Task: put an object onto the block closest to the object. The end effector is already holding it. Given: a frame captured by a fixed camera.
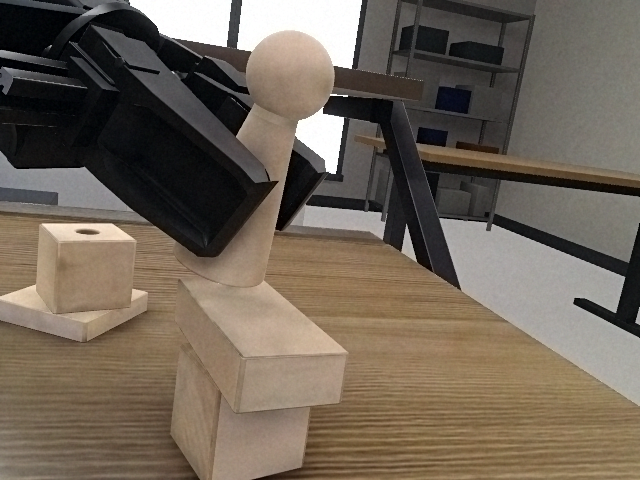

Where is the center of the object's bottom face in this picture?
[218, 263]
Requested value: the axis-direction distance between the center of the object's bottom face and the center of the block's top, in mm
15.2 mm
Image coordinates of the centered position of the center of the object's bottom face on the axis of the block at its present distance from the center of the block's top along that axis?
[260, 258]
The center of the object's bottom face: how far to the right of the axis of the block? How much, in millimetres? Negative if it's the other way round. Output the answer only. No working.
-10.8
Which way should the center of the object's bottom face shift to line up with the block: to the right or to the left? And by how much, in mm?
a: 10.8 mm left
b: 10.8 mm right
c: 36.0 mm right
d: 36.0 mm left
b
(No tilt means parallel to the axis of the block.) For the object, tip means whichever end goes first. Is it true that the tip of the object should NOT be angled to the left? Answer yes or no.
yes
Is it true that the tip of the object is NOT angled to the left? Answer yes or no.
no
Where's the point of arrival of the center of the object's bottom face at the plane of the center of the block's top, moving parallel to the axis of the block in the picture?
[212, 319]
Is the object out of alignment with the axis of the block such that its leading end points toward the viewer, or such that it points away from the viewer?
away
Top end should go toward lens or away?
away
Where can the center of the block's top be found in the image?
[253, 310]
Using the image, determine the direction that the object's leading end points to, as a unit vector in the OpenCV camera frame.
[-0.38, 0.88, 0.29]
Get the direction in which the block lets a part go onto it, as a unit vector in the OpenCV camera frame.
[-0.14, 0.97, 0.21]
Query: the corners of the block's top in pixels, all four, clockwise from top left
[176, 277], [260, 277], [351, 352], [243, 359]
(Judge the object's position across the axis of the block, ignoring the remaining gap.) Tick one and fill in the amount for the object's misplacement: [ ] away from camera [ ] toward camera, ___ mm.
Toward camera, 10.5 mm
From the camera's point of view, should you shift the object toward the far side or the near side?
The far side
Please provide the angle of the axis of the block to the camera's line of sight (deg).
70°
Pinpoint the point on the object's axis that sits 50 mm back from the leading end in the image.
[290, 76]
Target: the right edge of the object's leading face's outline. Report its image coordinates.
[263, 279]
